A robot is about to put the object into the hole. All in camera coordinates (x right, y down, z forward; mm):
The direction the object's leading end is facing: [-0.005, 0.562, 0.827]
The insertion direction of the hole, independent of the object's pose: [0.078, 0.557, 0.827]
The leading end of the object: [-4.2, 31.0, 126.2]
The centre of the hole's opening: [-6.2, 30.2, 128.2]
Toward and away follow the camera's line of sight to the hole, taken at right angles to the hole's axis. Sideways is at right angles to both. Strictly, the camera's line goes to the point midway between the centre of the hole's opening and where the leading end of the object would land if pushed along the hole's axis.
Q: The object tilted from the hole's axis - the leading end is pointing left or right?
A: left

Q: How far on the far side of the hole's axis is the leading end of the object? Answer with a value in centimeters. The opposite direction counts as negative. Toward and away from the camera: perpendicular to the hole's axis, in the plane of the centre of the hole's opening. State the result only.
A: -0.23

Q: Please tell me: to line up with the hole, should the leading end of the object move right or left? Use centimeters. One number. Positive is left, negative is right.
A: 0.15
